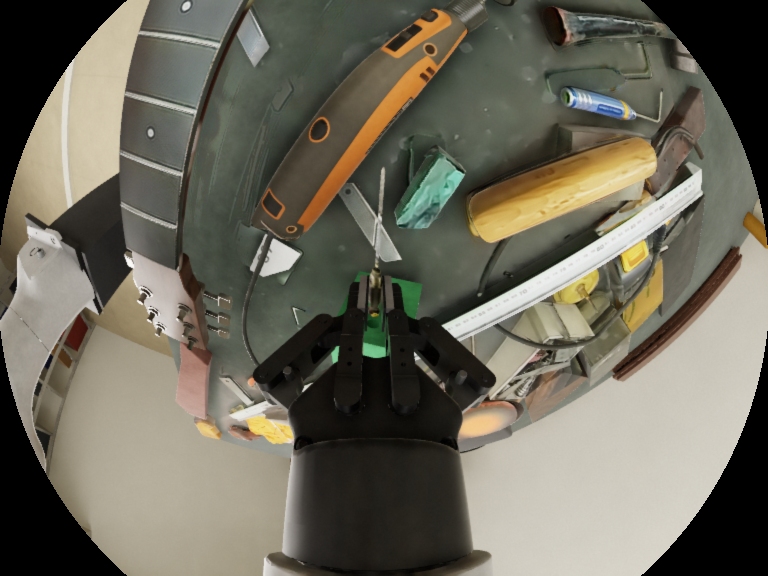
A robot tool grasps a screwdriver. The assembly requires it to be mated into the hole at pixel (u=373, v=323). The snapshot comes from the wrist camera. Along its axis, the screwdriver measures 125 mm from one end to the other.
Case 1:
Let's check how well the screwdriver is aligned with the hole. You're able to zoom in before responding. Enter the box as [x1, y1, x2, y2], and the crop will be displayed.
[320, 280, 420, 380]
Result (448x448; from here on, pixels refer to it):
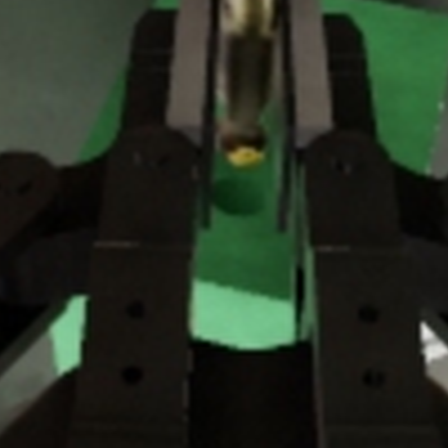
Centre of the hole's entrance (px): [238, 196]
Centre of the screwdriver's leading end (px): [240, 152]
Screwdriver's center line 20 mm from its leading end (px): [244, 82]
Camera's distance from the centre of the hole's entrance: 21.4 cm
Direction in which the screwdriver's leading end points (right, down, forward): [-0.06, 0.67, 0.74]
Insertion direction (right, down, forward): [-0.06, 0.73, 0.68]
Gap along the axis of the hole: 1.0 mm
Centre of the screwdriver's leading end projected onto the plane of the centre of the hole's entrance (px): [240, 156]
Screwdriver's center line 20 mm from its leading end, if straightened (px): [244, 75]
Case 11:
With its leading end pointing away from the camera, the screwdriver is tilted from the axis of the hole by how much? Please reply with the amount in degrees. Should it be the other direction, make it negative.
4.8
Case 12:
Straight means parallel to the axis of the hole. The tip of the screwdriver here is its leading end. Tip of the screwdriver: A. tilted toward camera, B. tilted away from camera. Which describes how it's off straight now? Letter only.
B
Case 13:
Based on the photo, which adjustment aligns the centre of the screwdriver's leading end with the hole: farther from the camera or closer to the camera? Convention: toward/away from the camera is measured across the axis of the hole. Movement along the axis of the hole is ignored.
Closer
